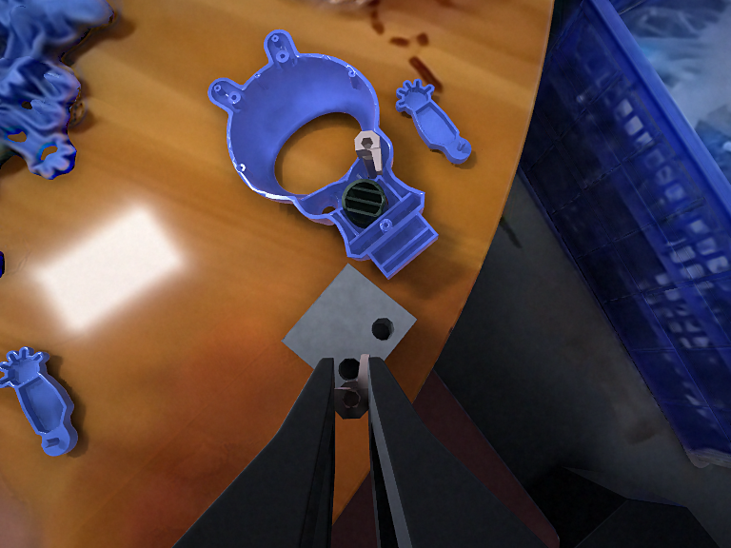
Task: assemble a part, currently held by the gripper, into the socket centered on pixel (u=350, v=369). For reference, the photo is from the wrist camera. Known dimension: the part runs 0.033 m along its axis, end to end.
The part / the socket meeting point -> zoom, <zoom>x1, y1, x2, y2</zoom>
<zoom>290, 340, 410, 460</zoom>
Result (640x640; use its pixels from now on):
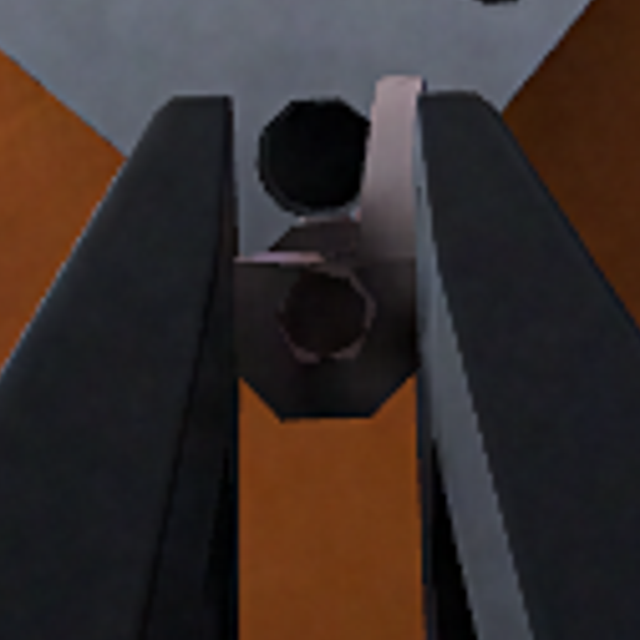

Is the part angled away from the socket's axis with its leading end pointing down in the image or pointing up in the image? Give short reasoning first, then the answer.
Leading end at (326, 269)
30 mm back along its center line: (326, 288)
If it were straight, that would be at (320, 306)
The difference has a component of 17.7 px up in the image
At about 22.51 px/mm, that's 17.7 / 22.51 = 0.8 mm
Its back end leans asin(0.8 / 30) = 2° that way, so its leading end points down in the image
So: down

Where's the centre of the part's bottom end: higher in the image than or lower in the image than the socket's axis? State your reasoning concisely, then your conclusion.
Leading end at (326, 269), socket at (318, 157)
Gap along the axis ≈ 5.3 mm
Pushed straight in, it lands at (327, 264)
Its miss has a component of 107.2 px down in the image
Scale that way ≈ 16.89 px/mm
Offset = 107.2 / 16.89 = 6.3 mm
So: lower

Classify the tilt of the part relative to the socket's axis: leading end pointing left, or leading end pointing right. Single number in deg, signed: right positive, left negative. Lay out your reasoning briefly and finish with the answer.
Leading end at (326, 269)
30 mm back along its center line: (326, 288)
If it were straight, that would be at (320, 306)
The difference has a component of 6.0 px right
At about 21.94 px/mm, that's 6.0 / 21.94 = 0.3 mm
Its back end leans asin(0.3 / 30) = 1° that way, so its leading end points left
So: -1
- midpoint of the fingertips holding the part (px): (324, 193)
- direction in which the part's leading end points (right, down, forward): [-0.03, 0.23, 0.97]
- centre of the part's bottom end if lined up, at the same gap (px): (317, 158)
